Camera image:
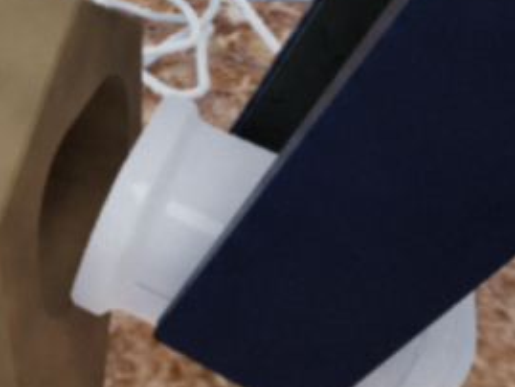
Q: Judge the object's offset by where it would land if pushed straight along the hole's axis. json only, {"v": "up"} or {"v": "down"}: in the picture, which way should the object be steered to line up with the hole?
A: {"v": "down"}

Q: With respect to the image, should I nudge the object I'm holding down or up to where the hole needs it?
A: down

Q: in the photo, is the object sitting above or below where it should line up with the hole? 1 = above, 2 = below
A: 1

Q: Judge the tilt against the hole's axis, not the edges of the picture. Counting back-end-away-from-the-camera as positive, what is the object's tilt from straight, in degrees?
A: 10.2 degrees

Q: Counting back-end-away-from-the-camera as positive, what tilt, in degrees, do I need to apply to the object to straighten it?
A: -10.2 degrees

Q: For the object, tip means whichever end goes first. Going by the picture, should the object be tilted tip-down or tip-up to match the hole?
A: tip-down

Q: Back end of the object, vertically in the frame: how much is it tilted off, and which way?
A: 13.1°, down

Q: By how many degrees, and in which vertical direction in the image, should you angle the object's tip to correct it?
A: 13.1° down

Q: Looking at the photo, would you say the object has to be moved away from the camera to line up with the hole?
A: No

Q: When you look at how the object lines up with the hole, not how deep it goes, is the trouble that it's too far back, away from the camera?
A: Yes

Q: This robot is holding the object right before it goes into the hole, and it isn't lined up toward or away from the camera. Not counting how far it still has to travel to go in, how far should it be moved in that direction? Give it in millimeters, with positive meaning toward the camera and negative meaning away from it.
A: +4 mm
